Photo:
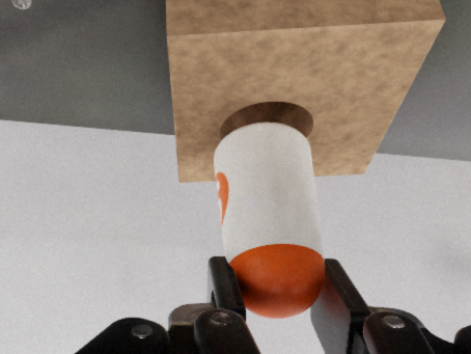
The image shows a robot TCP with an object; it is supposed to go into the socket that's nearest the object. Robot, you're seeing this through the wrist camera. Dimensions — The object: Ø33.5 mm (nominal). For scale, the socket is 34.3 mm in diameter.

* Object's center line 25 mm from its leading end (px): (267, 210)
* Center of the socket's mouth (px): (266, 130)
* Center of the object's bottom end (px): (260, 151)
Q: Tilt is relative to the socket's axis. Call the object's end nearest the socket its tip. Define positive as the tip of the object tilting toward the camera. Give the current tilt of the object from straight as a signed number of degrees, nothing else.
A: -9
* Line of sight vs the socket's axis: 56 deg
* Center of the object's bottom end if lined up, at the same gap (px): (269, 159)
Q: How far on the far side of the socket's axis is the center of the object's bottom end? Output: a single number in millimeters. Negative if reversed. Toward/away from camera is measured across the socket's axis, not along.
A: -5.8
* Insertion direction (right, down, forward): [-0.02, -0.89, 0.46]
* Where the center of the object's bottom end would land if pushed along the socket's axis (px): (257, 122)
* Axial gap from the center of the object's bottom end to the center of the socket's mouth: 12.7 mm
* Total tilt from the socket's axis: 9 deg
